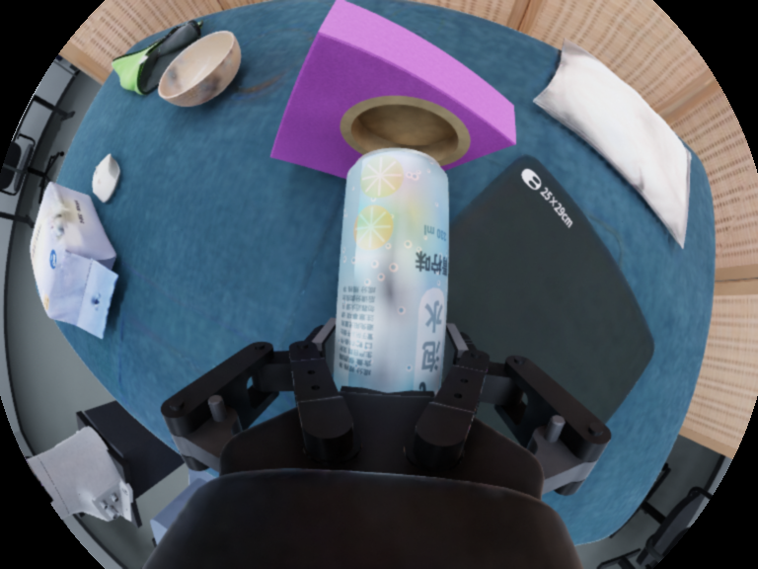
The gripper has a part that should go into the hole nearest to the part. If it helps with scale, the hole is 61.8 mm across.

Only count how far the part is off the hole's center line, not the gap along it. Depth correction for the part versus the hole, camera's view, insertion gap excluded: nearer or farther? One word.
nearer
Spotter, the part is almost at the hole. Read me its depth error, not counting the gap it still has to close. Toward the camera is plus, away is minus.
-4.6 mm
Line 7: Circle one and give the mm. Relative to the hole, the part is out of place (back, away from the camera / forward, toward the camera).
Back, away from the camera, 4.6 mm
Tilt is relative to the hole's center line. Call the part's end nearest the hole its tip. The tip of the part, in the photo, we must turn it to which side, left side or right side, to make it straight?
right
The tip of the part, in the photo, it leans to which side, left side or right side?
left
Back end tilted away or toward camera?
toward
